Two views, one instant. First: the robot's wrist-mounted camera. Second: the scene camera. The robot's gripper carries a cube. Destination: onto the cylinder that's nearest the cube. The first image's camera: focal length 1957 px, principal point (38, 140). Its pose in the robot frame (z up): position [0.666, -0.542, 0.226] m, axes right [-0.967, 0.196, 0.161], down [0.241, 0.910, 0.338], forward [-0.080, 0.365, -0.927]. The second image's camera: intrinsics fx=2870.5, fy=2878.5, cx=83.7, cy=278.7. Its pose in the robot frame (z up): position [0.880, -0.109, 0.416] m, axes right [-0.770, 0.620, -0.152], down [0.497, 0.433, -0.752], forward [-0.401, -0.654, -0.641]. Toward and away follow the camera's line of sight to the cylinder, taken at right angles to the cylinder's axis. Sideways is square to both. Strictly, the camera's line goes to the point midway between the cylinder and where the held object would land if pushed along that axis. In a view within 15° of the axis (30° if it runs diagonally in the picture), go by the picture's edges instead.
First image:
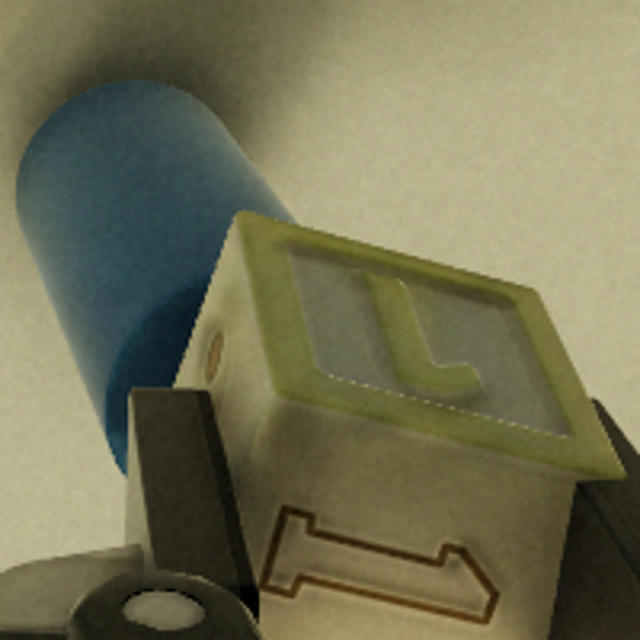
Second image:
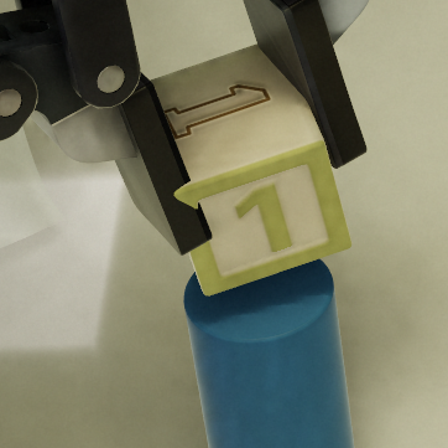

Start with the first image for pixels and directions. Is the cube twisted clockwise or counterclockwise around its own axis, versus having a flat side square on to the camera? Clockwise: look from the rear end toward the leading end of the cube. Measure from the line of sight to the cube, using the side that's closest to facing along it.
Clockwise
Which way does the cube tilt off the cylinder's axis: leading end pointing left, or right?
Right
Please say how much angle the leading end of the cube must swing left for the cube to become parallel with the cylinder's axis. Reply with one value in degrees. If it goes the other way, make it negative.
+9
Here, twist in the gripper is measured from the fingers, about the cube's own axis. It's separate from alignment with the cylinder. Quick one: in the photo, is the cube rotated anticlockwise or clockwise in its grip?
It's rotated clockwise in its grip.
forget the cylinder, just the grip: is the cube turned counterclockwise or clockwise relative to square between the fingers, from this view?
clockwise
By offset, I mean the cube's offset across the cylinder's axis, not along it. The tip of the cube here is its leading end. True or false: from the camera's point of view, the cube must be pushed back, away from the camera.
True
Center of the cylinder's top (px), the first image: (249, 403)
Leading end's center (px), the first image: (334, 386)
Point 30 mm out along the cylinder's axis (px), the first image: (342, 568)
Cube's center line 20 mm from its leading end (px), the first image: (371, 512)
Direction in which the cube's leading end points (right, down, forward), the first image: [-0.02, -0.41, 0.91]
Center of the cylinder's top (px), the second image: (258, 289)
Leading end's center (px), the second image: (257, 219)
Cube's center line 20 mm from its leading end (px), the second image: (236, 148)
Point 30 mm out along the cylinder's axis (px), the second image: (239, 166)
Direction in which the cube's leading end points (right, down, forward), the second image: [0.24, 0.65, 0.72]
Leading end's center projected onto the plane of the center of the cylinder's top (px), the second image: (263, 260)
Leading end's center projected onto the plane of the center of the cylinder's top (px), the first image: (302, 338)
